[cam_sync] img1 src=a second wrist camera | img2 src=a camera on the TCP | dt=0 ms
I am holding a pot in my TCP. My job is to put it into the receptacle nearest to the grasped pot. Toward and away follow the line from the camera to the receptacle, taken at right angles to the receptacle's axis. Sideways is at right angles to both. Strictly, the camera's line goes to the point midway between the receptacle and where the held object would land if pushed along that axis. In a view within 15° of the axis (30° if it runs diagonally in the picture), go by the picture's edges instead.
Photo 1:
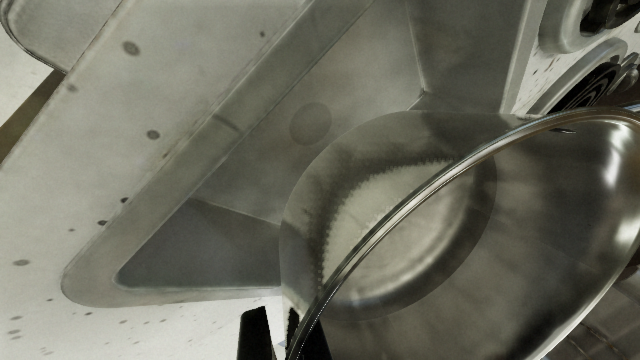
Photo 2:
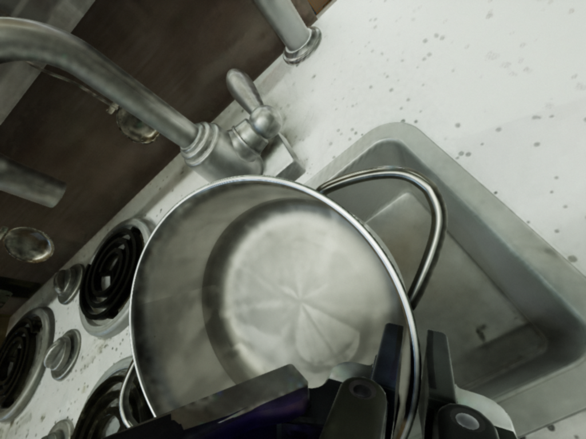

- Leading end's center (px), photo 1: (382, 218)
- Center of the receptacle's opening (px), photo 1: (365, 180)
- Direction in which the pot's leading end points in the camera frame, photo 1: [-0.28, -0.39, 0.88]
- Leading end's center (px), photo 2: (301, 301)
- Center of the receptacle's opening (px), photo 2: (312, 313)
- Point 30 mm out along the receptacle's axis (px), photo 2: (287, 306)
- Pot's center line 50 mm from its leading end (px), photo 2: (257, 329)
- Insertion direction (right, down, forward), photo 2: [0.53, 0.36, 0.77]
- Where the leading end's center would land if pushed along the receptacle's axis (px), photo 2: (321, 307)
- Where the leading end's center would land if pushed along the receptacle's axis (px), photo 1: (355, 188)
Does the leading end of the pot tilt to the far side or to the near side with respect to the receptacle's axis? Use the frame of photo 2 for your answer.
Far side
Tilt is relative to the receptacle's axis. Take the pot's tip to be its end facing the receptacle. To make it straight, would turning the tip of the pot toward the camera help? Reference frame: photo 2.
Yes
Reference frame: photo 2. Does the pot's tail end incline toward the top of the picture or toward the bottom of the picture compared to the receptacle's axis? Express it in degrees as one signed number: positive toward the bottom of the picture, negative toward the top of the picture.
20
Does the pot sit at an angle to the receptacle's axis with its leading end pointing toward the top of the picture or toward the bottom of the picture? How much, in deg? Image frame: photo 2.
Up, 20 degrees
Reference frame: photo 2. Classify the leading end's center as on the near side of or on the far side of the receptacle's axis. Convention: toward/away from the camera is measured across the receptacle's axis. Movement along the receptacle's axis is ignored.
Near side
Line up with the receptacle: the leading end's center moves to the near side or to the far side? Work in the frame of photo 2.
Far side
